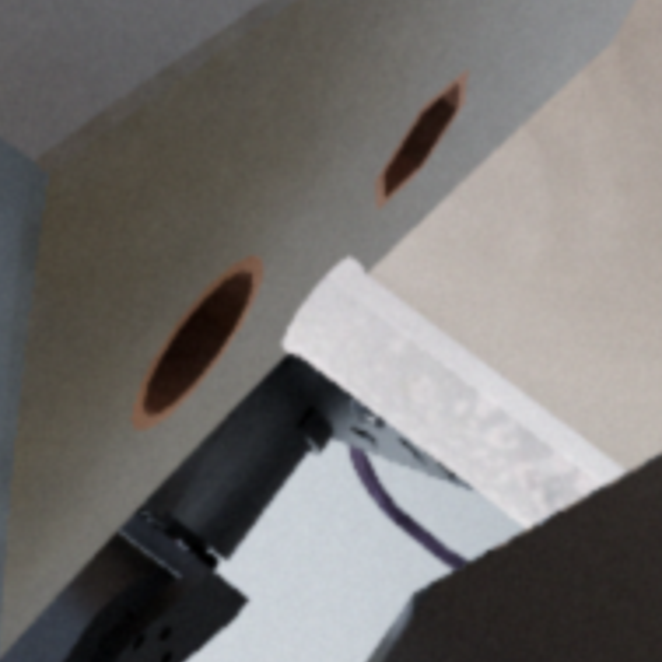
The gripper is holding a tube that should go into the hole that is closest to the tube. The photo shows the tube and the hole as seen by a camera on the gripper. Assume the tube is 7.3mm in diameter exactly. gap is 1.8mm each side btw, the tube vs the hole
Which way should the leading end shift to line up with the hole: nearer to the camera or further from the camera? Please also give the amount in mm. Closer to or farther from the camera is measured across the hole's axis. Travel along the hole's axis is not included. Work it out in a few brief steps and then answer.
Leading end at (317, 302), hole at (198, 343)
Gap along the axis ≈ 3.8 mm
Pushed straight in, it lands at (271, 269)
Its miss has a component of 16.0 px further from the camera
Scale that way ≈ 4.0 px/mm
Offset = 16.0 / 4.0 = 4.0 mm
Answer: nearer, 4.0 mm

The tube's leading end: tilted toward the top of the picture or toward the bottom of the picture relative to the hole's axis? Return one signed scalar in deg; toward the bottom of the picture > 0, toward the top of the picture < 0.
-2

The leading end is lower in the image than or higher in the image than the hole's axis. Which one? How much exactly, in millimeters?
higher, 6.5 mm
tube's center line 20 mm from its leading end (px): (563, 489)
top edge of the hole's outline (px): (250, 271)
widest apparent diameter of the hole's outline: 177 px
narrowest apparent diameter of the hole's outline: 46 px
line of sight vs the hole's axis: 75°
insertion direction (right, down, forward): [-0.81, -0.58, -0.04]
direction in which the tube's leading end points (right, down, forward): [-0.79, -0.61, -0.07]
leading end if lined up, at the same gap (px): (246, 378)
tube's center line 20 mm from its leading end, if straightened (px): (569, 482)
